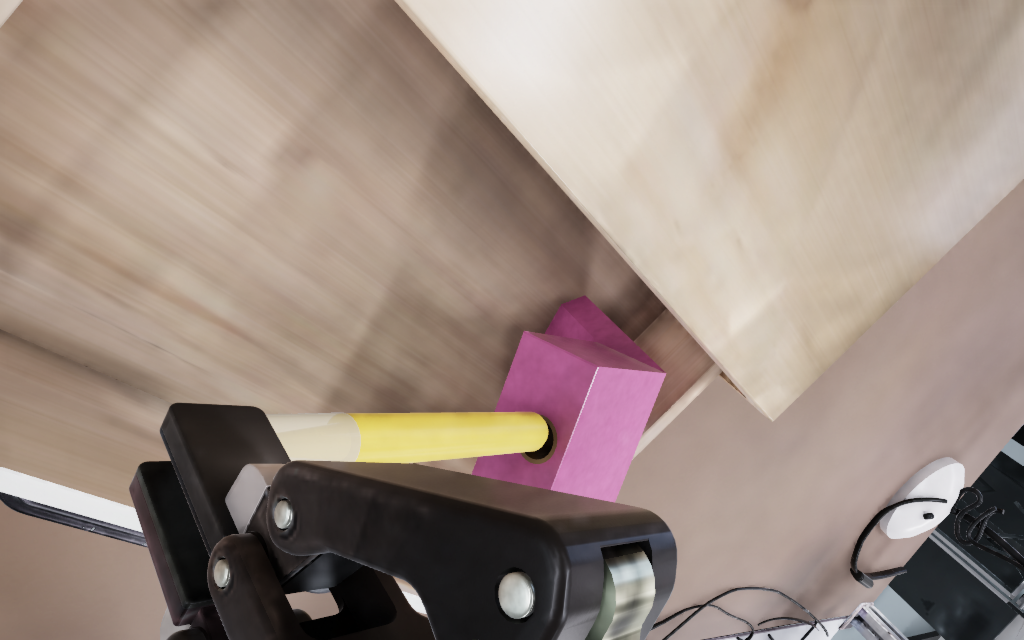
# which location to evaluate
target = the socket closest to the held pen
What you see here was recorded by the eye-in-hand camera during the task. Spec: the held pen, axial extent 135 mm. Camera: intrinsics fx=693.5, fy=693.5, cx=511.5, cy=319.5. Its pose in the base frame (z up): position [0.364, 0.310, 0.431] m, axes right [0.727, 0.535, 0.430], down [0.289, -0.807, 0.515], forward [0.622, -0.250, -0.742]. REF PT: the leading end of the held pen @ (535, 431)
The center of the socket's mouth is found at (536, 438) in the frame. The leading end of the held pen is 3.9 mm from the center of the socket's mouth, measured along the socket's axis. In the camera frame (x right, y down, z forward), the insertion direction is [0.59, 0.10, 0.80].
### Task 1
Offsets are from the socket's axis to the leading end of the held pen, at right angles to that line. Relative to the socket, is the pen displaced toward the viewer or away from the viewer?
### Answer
Toward the viewer
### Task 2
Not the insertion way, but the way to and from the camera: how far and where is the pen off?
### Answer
2.4 mm too close to the camera
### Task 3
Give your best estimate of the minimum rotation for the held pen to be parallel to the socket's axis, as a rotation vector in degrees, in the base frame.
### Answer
[0, -1, 0]
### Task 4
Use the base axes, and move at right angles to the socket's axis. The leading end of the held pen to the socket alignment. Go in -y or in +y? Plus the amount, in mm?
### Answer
-y, 3.7 mm
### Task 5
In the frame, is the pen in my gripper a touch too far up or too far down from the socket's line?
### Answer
up
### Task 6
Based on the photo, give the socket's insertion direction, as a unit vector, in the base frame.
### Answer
[0.96, 0.03, -0.29]
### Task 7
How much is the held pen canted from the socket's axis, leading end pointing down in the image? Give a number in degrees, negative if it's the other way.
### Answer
-1
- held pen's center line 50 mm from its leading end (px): (449, 437)
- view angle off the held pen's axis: 33°
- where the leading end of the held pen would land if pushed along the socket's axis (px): (541, 431)
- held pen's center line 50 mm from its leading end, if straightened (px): (448, 435)
